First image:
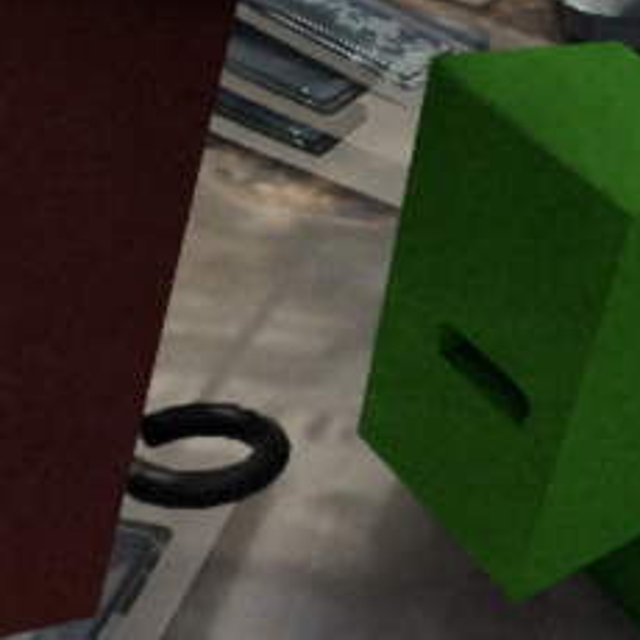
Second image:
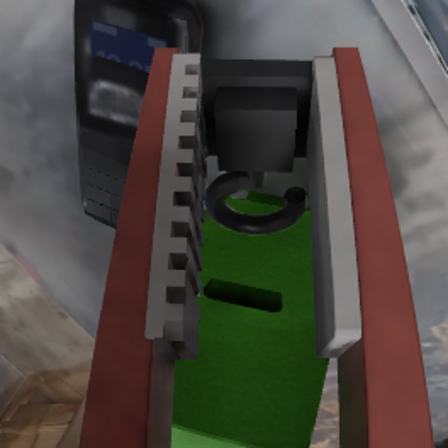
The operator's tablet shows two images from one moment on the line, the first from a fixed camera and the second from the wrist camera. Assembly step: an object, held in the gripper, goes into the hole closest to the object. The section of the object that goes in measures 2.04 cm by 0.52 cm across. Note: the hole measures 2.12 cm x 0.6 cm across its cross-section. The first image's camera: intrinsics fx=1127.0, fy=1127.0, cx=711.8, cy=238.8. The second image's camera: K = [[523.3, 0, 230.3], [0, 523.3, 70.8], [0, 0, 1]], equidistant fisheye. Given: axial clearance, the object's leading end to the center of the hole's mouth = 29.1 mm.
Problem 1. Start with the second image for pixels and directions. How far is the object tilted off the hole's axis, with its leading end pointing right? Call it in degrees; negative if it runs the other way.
-1
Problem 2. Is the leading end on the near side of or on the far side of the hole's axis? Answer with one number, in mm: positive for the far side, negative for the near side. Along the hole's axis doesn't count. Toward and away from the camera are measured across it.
-0.1
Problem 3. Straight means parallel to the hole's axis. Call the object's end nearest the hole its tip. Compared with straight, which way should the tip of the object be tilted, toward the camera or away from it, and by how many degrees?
Toward the camera, 2°
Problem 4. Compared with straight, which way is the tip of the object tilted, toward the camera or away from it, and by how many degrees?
Away from the camera, 2°
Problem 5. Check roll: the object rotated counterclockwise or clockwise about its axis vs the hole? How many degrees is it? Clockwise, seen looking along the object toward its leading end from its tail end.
Counterclockwise, 13 deg
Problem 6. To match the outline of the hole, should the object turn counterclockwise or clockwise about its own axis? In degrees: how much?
Clockwise, 13 deg
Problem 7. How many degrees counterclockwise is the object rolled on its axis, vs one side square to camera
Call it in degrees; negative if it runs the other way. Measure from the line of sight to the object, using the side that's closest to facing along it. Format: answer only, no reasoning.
-1
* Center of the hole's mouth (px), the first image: (481,372)
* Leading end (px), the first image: (280,428)
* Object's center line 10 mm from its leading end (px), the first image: (201,452)
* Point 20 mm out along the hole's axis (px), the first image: (359,416)
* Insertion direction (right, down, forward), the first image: [0.64, -0.19, 0.75]
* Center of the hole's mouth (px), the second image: (243,295)
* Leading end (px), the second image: (255,231)
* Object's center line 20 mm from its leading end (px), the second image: (255,171)
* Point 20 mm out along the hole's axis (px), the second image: (241,254)
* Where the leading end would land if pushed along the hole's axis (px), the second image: (256,295)
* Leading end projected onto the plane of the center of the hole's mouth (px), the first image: (467,365)
